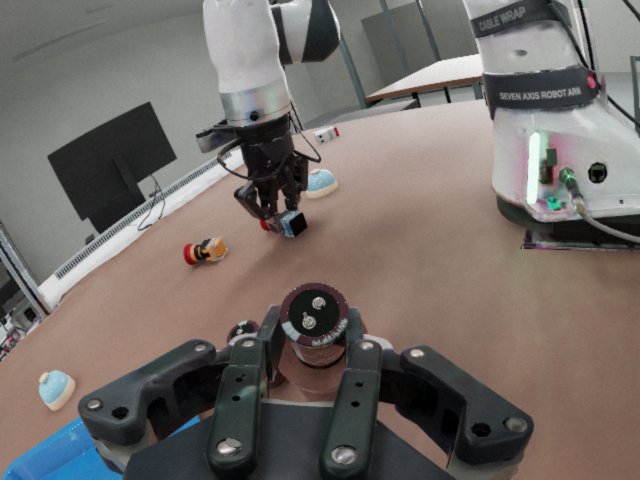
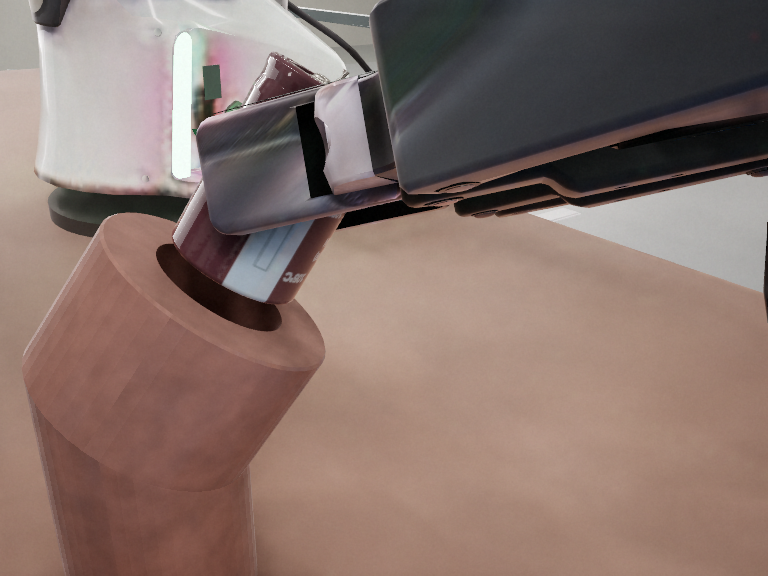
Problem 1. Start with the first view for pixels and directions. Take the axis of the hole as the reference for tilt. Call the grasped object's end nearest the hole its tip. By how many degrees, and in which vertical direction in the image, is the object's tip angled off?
3° down
